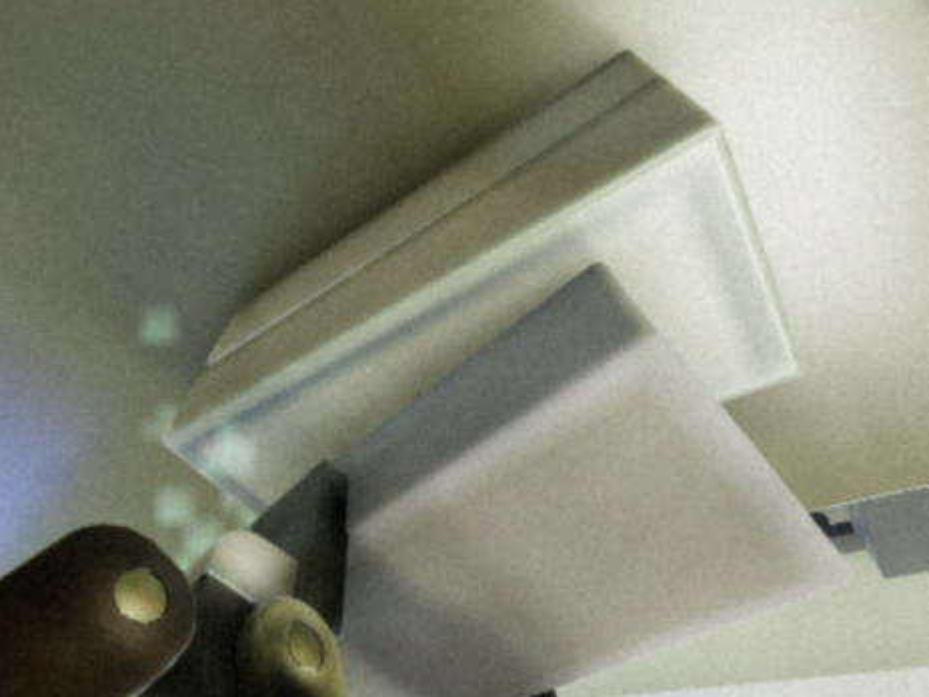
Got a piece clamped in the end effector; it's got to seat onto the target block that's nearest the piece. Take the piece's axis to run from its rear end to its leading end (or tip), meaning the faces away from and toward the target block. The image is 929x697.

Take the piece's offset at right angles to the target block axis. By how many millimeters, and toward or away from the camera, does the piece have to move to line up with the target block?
24.7 mm toward the camera.

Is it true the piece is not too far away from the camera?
No

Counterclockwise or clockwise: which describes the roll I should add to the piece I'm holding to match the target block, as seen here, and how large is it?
Clockwise, 9°.

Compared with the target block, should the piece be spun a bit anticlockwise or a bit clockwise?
clockwise

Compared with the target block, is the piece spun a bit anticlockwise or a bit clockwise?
anticlockwise

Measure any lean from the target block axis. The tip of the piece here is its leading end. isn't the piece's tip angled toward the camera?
no

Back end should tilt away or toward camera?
away

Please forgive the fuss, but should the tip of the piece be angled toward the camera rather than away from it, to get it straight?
Yes
